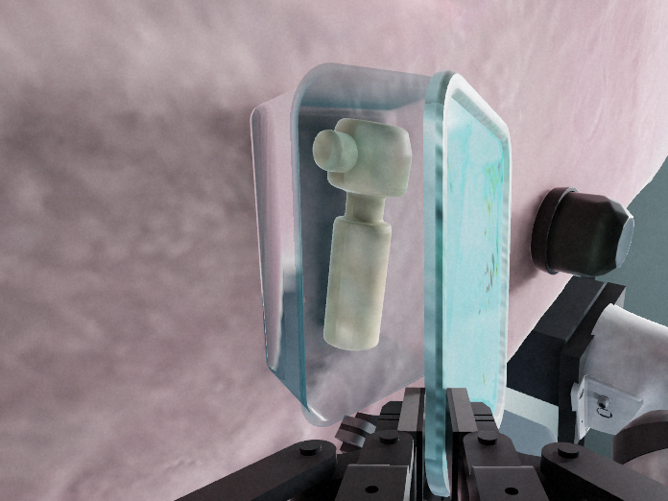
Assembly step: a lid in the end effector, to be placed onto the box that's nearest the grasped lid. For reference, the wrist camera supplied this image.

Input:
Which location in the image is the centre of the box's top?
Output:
(393, 253)
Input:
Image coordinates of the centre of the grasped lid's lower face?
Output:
(470, 289)
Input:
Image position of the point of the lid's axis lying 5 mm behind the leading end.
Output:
(482, 289)
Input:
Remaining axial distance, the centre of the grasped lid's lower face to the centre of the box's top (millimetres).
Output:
39.5 mm
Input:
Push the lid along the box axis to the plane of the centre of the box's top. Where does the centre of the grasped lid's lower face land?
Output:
(400, 270)
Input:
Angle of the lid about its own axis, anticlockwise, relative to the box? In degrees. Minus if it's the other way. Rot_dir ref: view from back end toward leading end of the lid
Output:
-7.9
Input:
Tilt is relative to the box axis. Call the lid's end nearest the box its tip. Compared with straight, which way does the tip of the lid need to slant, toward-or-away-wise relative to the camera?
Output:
Away from the camera
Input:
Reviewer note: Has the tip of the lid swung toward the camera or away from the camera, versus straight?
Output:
The tip has swung 13.4° toward the camera.
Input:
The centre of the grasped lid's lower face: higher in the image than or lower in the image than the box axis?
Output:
Lower
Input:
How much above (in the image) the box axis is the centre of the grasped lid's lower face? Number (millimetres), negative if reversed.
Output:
-7.1
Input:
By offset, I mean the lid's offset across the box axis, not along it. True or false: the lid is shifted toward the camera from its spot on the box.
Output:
False
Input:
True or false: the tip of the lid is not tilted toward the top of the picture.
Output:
True
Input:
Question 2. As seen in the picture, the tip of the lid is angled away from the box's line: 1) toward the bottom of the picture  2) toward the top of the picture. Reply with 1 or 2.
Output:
1
